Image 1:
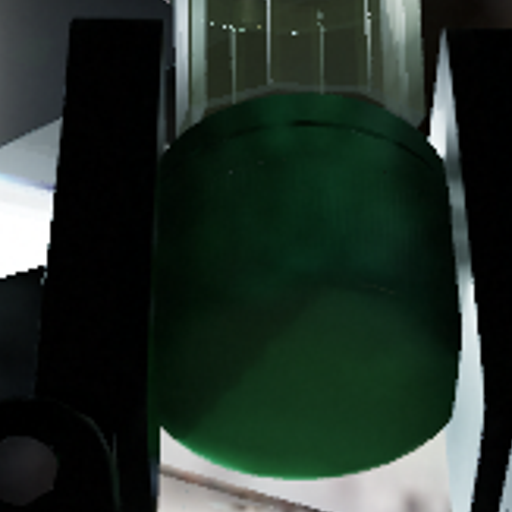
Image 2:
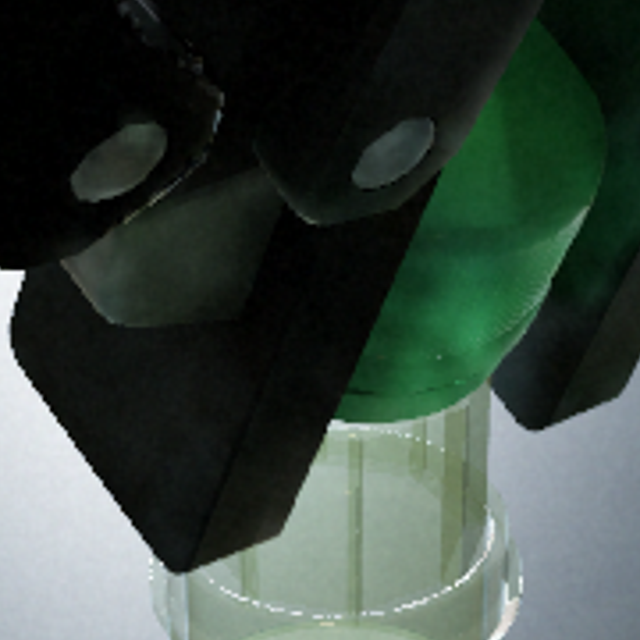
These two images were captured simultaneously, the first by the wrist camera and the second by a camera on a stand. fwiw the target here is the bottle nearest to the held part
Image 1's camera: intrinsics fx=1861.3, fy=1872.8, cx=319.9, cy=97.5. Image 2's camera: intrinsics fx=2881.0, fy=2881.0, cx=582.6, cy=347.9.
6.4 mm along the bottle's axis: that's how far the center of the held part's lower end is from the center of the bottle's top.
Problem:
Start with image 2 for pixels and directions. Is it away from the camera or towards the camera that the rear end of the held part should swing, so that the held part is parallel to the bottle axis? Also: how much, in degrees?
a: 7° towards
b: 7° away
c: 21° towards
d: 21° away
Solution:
d
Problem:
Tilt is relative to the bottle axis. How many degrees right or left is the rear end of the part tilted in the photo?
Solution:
17° right.
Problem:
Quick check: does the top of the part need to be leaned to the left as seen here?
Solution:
Yes.
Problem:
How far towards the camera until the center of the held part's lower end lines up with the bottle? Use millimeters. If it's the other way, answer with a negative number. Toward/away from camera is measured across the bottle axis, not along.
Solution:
0.6
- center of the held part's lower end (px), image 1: (299, 205)
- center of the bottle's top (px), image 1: (299, 128)
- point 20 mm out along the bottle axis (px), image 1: (306, 369)
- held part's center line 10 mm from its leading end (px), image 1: (303, 299)
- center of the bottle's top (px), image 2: (337, 355)
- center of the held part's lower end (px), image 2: (333, 268)
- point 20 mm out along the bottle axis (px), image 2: (338, 86)
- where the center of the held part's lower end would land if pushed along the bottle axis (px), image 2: (333, 351)
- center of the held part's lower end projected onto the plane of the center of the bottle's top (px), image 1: (297, 130)
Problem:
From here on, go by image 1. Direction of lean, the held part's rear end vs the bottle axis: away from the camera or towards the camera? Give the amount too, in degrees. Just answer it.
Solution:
26° towards
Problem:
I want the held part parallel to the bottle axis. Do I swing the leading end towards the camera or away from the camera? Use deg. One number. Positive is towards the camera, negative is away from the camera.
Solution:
26
